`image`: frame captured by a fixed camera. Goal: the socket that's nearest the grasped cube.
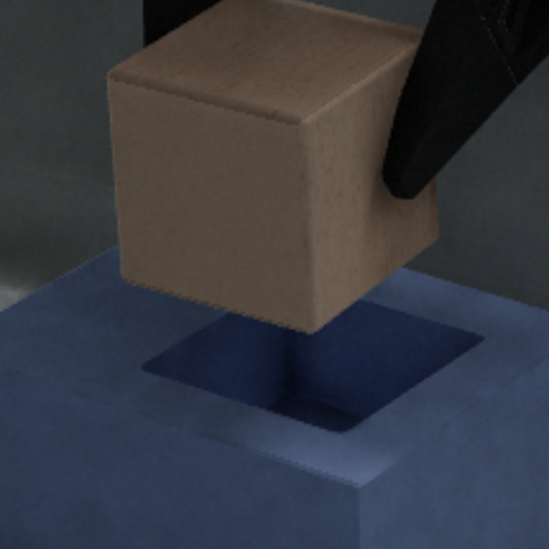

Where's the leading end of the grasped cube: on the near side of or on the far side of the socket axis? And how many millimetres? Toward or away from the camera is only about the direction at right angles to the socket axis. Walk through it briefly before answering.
Bottom at [281, 262], socket at [313, 352]
Gap along the axis ≈ 25.7 mm
Pushed straight in, it lands at [283, 379]
Its miss has a component of 26.8 px to the near side
Scale that way ≈ 2.27 px/mm
Offset = 26.8 / 2.27 = 11.8 mm
Final answer: 11.8 mm to the near side

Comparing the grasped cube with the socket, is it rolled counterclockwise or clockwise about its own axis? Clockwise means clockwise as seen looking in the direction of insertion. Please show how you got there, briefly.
Across its bottom, its midline runs from [187, 236] to [379, 288]
Matched to the socket, that would run from [189, 235] to [376, 290]
So it's rolled about 2° counterclockwise
Final answer: counterclockwise

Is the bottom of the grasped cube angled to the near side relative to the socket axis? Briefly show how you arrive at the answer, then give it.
If it were straight, the grasped cube would be seen about 65° from end-on
It's seen about 63° from end-on
Its upper end leans 65 - 63 = 2° to the near side, so its bottom points to the far side
Final answer: no

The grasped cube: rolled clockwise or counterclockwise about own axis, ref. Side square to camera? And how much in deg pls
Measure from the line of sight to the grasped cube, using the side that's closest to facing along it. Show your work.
Across its bottom, its midline runs from [187, 236] to [379, 288]
Square to the camera, that would run from [166, 267] to [396, 256]
So it's rolled about 35° clockwise
Final answer: 35° clockwise

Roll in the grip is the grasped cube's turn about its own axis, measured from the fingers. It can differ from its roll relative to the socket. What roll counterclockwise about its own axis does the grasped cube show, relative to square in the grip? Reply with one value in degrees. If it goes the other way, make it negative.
-10

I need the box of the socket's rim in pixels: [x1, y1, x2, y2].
[136, 276, 488, 435]

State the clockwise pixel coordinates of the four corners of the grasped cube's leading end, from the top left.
[118, 284], [252, 191], [442, 240], [313, 338]

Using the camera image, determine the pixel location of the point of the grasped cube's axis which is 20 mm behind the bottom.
[277, 169]

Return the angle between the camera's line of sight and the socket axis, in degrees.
63

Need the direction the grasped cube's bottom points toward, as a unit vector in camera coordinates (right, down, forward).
[0.01, 0.86, 0.50]
